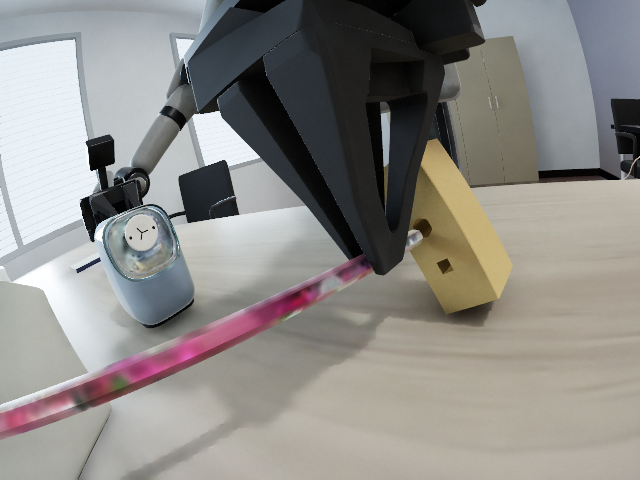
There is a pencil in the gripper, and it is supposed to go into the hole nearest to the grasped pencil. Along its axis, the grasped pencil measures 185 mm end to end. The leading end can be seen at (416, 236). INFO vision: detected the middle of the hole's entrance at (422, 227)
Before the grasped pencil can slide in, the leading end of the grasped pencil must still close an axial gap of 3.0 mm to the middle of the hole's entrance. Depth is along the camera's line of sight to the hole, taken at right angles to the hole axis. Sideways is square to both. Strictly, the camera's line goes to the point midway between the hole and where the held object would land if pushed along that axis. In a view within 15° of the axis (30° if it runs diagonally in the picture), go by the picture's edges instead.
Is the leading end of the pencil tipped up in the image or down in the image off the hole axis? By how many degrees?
Down, 6°

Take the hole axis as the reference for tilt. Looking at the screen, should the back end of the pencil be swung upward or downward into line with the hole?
downward

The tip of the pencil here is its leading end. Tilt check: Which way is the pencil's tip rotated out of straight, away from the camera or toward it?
The tip is rotated 4° away from the camera.

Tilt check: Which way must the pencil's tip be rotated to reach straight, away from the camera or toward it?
The tip must be rotated 4° toward the camera.

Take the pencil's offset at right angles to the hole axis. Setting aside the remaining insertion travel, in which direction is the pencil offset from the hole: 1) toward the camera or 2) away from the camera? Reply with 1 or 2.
2
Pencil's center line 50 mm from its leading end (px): (342, 276)
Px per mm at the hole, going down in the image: 2.2
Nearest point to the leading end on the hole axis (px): (419, 230)
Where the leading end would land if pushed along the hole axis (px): (419, 234)
